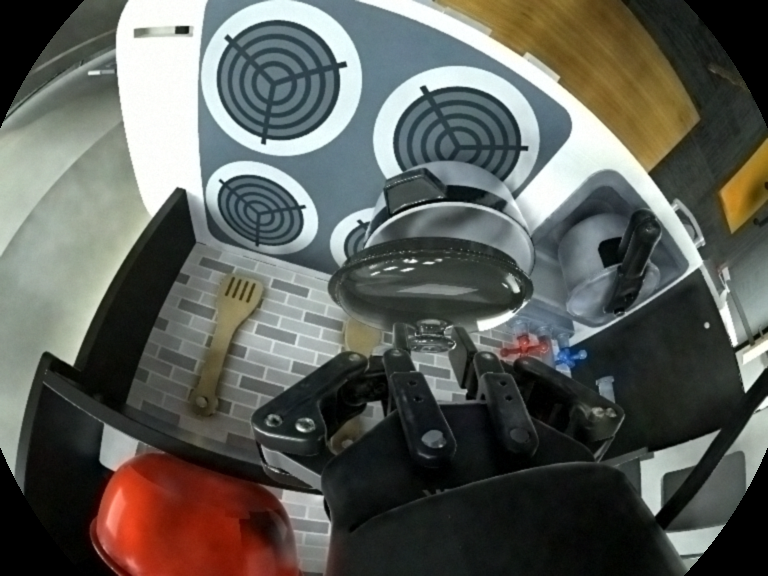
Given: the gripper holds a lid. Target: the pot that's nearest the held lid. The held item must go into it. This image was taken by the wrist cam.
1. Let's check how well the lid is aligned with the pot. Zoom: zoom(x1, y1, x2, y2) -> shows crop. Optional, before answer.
zoom(270, 110, 620, 460)
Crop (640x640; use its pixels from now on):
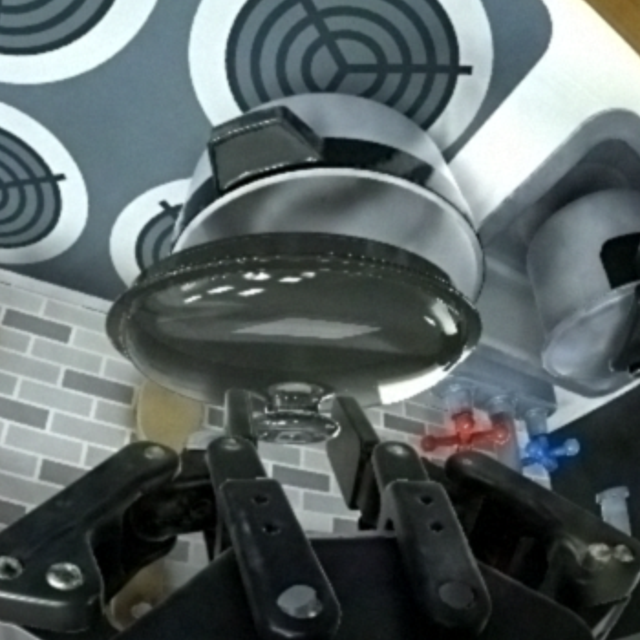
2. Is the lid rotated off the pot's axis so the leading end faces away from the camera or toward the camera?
toward
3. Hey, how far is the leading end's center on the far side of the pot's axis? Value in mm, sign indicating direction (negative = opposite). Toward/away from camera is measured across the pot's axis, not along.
-16.6
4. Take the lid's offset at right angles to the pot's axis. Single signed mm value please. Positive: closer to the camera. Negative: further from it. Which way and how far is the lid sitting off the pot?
16.6
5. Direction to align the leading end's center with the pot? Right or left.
right
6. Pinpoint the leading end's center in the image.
(293, 321)
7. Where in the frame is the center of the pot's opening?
(327, 295)
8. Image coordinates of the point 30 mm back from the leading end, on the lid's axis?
(292, 409)
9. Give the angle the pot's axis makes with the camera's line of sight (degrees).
52°
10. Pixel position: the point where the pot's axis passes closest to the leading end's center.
(329, 347)
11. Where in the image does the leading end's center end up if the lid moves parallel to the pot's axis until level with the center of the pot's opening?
(293, 268)
